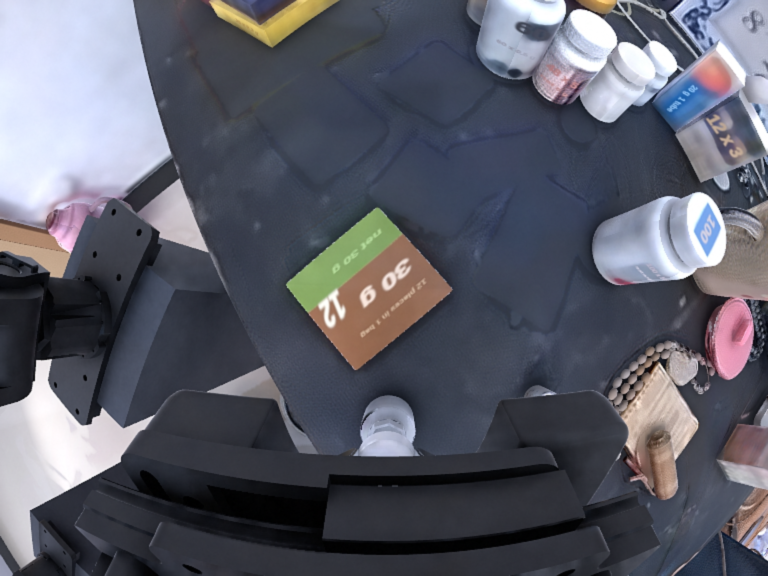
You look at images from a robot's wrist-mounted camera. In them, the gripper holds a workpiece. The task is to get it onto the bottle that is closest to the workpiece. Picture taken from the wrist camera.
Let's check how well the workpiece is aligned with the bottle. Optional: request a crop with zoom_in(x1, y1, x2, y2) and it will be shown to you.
zoom_in(330, 400, 430, 500)
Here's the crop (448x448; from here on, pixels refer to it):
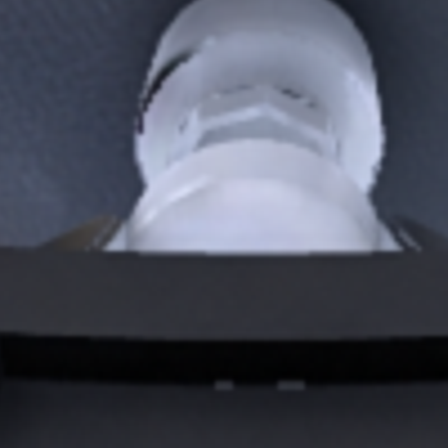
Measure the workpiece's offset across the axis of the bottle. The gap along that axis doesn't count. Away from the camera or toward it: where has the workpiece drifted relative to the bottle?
Toward it
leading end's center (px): (254, 248)
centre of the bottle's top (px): (256, 187)
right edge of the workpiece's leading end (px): (382, 250)
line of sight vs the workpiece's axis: 27°
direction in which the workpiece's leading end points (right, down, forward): [0.01, 0.03, 1.00]
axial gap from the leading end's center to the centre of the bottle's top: 21.4 mm
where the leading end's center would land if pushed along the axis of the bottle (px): (257, 175)
